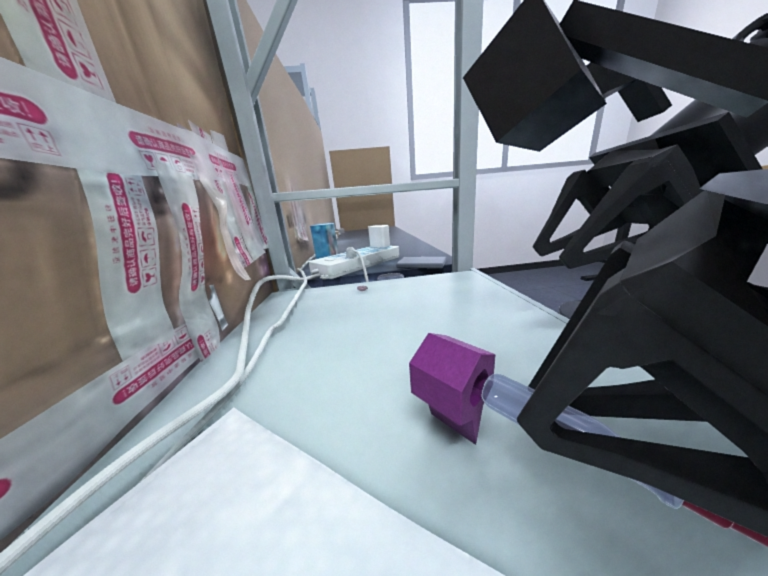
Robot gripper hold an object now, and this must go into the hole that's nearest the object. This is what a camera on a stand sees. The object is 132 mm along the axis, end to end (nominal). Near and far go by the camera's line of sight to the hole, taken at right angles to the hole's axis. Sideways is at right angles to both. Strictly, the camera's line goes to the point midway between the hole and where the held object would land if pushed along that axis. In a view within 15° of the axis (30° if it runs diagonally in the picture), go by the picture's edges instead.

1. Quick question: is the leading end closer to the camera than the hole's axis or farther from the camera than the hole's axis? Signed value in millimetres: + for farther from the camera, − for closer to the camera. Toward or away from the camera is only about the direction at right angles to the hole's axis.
4.9
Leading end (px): [485, 386]
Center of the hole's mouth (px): [479, 387]
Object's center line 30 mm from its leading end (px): [550, 419]
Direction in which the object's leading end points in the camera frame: [-0.67, -0.21, 0.71]
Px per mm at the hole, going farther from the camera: 0.6
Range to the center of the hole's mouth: 14.5 cm
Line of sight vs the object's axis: 74°
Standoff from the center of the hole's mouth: 1.2 mm
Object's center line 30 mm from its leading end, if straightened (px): [550, 418]
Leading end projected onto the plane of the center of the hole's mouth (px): [483, 385]
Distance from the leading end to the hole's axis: 5.4 mm
